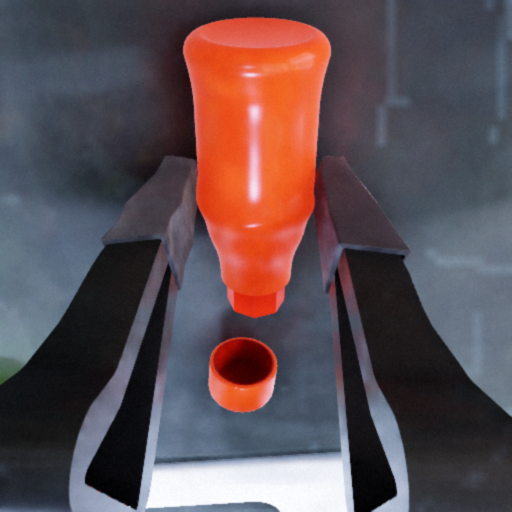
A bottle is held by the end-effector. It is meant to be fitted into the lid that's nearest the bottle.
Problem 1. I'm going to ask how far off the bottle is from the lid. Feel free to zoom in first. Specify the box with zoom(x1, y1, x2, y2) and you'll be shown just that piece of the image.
zoom(120, 110, 420, 410)
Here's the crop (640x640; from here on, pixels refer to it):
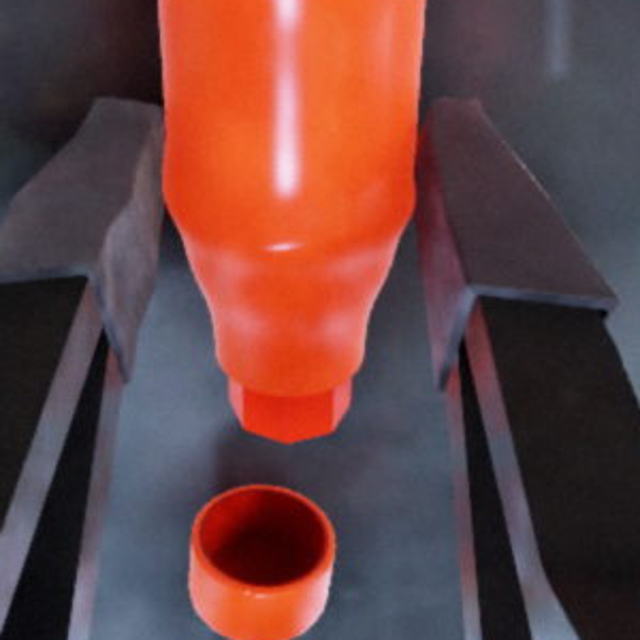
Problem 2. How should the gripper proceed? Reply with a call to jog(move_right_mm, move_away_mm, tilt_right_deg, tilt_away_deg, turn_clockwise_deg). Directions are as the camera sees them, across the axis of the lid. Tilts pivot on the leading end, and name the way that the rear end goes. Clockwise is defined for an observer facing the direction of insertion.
jog(-1.4, -4.3, 5, -1, 0)
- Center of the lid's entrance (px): [264, 535]
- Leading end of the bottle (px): [289, 402]
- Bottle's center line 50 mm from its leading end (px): [291, 46]
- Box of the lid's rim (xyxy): [203, 490, 324, 584]
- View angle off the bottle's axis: 49 degrees
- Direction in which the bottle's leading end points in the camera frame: [0.00, 0.81, 0.59]
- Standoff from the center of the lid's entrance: 21 mm
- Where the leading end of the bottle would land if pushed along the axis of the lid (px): [276, 514]
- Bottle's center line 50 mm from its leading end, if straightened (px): [332, 51]
